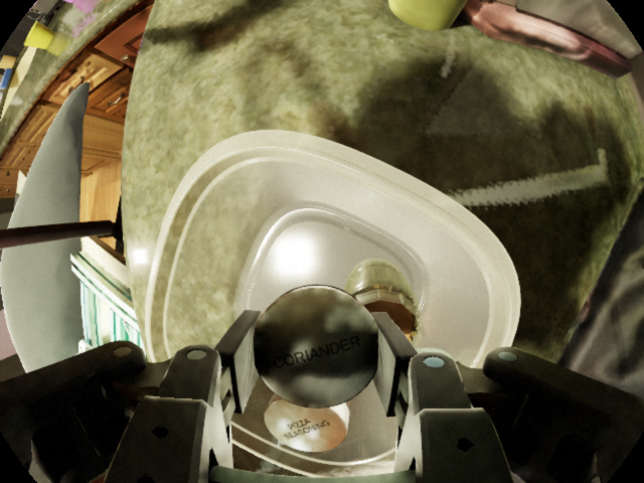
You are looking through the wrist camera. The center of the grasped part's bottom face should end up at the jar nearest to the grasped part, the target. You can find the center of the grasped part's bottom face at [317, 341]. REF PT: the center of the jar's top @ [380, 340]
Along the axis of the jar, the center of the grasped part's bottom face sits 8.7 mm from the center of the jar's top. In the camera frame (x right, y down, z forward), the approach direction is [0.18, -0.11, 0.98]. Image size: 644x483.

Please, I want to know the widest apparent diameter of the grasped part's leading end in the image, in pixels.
116

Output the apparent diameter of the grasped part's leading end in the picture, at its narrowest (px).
109

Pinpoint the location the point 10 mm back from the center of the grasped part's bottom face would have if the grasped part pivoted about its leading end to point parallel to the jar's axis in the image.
[311, 355]

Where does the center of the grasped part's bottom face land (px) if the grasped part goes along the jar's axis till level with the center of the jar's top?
[321, 332]

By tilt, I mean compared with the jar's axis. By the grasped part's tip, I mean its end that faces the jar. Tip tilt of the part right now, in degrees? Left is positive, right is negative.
+9.2°

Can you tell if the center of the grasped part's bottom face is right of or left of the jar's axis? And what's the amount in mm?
24.3 mm left

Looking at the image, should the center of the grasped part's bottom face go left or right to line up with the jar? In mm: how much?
24.3 mm right

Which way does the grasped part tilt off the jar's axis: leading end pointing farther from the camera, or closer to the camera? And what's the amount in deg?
14.8° farther

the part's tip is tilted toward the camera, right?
no
